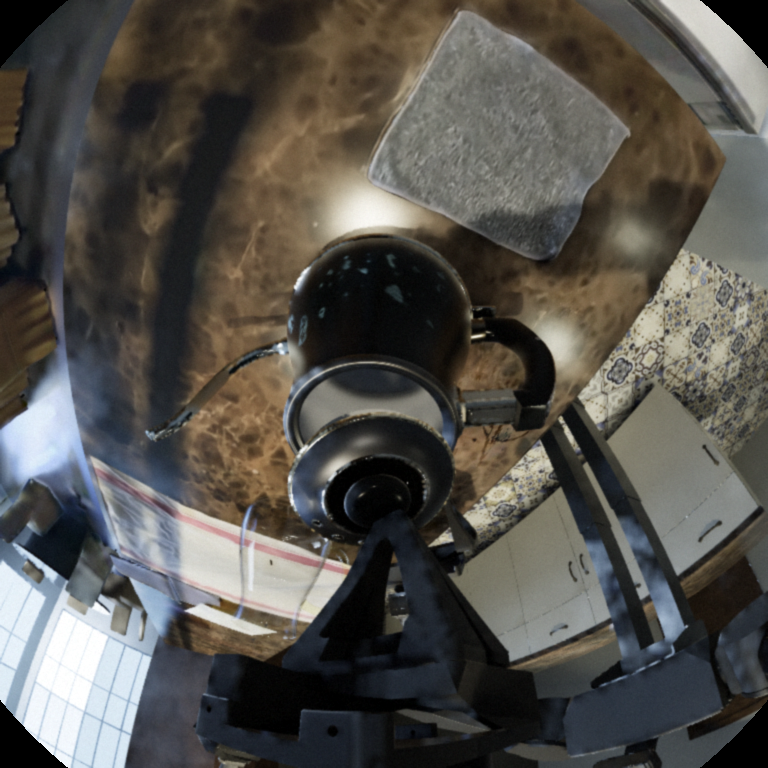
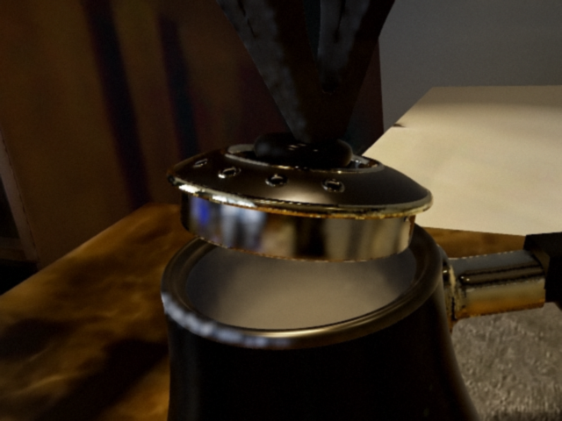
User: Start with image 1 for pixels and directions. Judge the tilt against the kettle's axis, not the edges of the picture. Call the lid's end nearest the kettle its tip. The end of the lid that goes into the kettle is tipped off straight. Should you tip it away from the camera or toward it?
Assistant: toward
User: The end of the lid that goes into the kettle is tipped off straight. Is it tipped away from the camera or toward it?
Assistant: away
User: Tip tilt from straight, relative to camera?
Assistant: 12° away from the camera.
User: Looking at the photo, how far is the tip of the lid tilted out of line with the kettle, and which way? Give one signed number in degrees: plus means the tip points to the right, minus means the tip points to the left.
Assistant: -11°
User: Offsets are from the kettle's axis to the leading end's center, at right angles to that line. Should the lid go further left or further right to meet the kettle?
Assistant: left
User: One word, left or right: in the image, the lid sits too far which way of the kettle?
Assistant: right
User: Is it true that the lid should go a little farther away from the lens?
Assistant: No
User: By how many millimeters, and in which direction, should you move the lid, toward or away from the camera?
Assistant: 9.5 mm toward the camera
